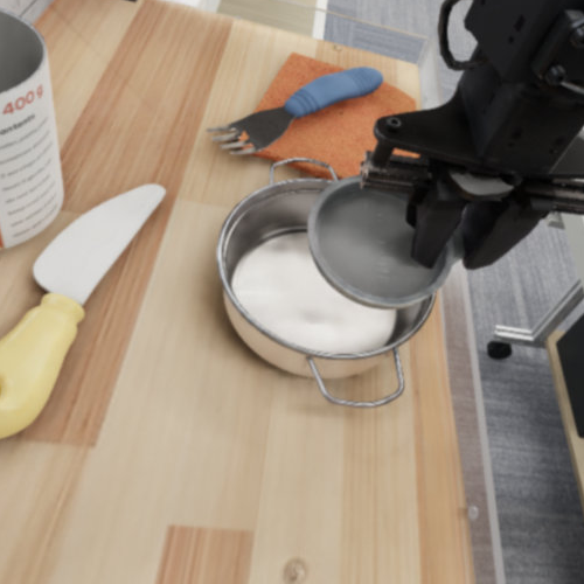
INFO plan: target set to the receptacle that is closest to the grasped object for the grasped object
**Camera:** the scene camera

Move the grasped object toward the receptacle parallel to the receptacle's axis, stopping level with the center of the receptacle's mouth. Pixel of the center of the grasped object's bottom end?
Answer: (370, 260)

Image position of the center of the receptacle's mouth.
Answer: (332, 256)

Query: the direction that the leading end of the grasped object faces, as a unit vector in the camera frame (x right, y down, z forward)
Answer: [-0.30, 0.56, 0.77]

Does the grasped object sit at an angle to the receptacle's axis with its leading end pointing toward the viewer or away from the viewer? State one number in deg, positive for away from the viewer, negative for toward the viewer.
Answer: 7.7

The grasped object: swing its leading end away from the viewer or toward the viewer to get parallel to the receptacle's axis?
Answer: toward

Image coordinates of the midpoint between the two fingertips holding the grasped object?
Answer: (444, 249)

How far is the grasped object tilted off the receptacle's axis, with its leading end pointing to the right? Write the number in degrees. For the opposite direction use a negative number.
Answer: -2.8

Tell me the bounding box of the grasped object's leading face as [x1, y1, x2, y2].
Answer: [308, 188, 443, 310]

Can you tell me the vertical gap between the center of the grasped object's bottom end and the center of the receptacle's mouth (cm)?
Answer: 1.11 cm

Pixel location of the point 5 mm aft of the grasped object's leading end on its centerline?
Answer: (381, 239)

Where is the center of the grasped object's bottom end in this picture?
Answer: (377, 245)

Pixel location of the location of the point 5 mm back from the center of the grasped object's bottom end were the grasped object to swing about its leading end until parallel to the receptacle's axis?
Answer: (381, 237)

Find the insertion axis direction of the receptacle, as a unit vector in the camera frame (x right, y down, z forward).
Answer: [-0.29, 0.67, 0.68]

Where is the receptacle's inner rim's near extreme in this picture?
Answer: (293, 343)

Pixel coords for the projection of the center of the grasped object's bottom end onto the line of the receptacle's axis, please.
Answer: (338, 240)

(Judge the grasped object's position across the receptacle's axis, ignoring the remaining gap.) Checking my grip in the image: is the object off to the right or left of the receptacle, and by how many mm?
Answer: Right, 16.3 mm

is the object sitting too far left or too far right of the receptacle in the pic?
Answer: too far right

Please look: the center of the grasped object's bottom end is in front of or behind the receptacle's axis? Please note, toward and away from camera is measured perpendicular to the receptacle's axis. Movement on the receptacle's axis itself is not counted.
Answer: behind

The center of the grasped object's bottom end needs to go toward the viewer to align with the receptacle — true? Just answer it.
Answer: yes
